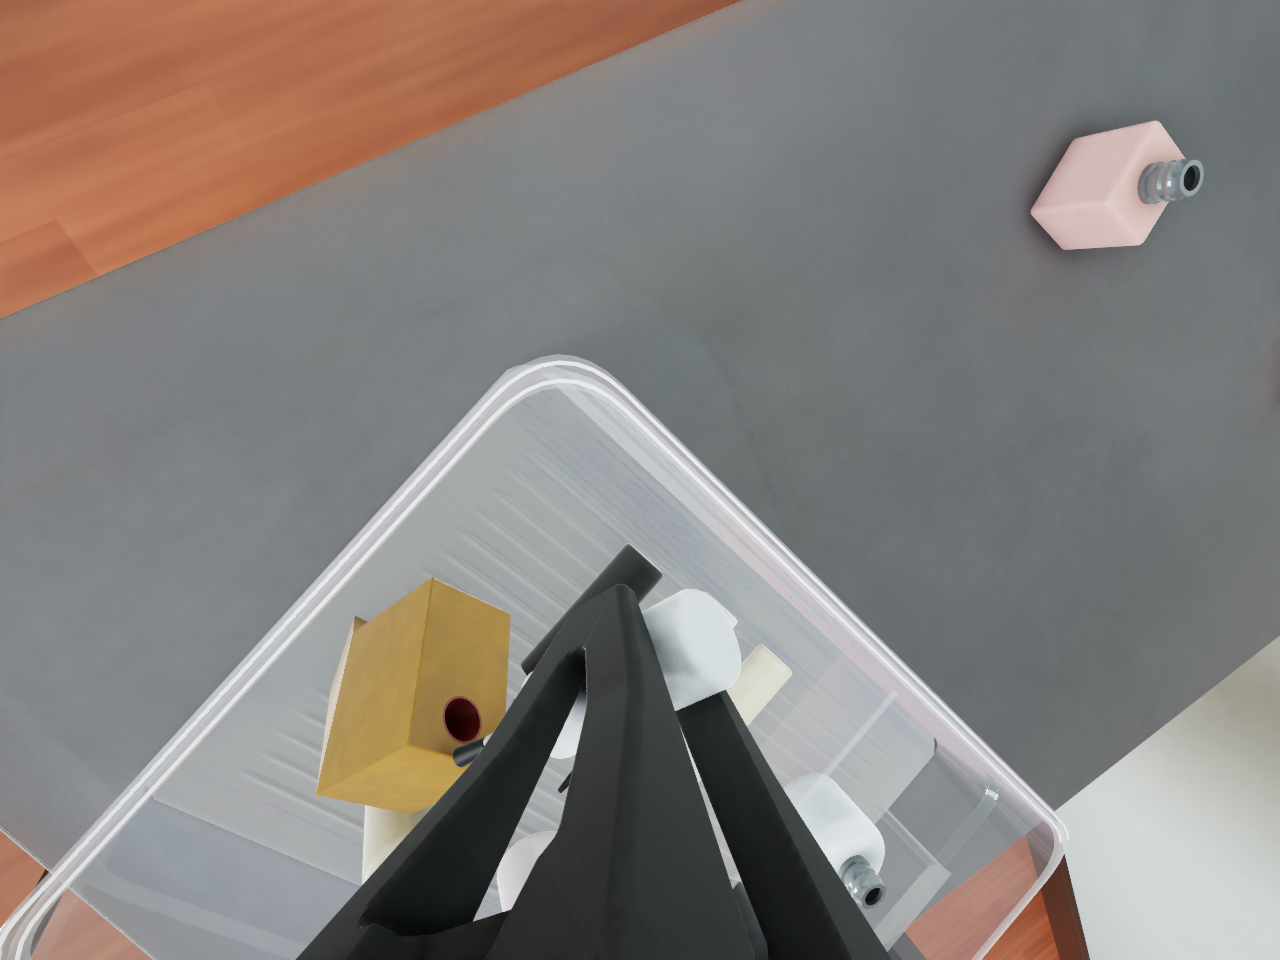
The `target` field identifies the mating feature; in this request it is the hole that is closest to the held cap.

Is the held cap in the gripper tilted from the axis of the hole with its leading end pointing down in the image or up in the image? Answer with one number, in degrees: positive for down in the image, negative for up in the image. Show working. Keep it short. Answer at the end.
Leading end at (460, 757)
50 mm back along its center line: (621, 678)
If it were straight, that would be at (624, 675)
The difference has a component of 1.1 px down in the image
At about 5.35 px/mm, that's 1.1 / 5.35 = 0.2 mm
Its back end leans asin(0.2 / 50) = 0° that way
Final answer: 0
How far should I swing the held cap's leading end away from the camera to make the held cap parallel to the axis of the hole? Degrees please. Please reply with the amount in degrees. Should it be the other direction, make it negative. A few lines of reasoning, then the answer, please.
Leading end at (460, 757)
50 mm back along its center line: (621, 678)
If it were straight, that would be at (624, 675)
The difference has a component of 4.2 px toward the camera
At about 3.02 px/mm, that's 4.2 / 3.02 = 1.4 mm
Its back end leans asin(1.4 / 50) = 2° that way, so its leading end points away from the camera
Final answer: -2
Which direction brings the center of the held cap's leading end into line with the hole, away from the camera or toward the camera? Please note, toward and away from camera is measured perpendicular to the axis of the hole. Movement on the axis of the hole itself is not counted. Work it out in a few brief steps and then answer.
Leading end at (460, 757), hole at (462, 719)
Gap along the axis ≈ 1.8 mm
Pushed straight in, it lands at (455, 759)
Its miss has a component of 21.8 px toward the camera
Scale that way ≈ 3.48 px/mm
Offset = 21.8 / 3.48 = 6.3 mm
Final answer: away
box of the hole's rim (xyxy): [444, 698, 479, 741]
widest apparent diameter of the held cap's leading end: 21 px
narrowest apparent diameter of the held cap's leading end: 17 px
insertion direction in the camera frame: [-0.75, 0.50, 0.43]
